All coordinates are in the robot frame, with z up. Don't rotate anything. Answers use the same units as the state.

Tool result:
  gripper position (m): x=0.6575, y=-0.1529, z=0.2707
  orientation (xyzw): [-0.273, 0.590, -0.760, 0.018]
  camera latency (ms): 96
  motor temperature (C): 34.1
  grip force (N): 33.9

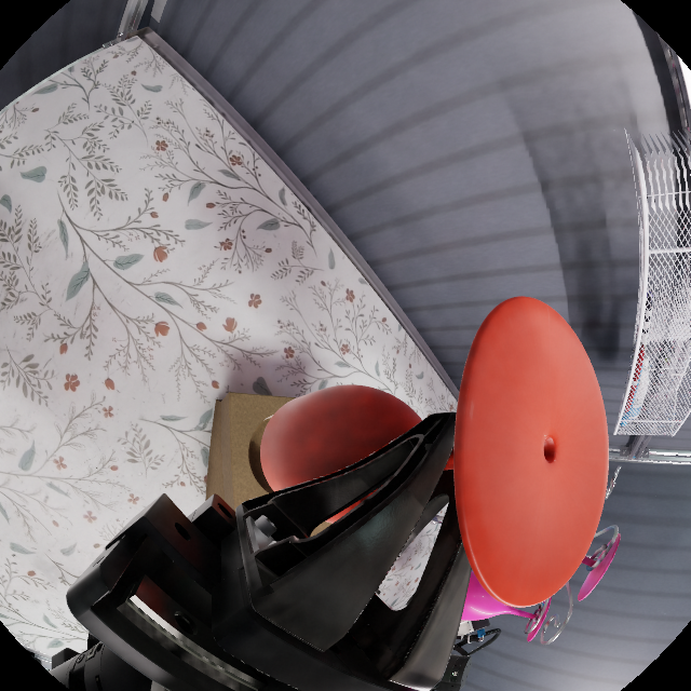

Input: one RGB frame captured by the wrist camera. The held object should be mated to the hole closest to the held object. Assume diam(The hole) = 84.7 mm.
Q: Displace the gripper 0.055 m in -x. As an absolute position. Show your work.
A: Now at x=0.6575, y=-0.1529, z=0.2707
Move by x=-0.0550, y=0.0000, z=0.0000
x: 0.6575 - 0.0550 = 0.6025
y: -0.1529 + 0.0000 = -0.1529
z: 0.2707 + 0.0000 = 0.2707
Answer: x=0.6025, y=-0.1529, z=0.2707
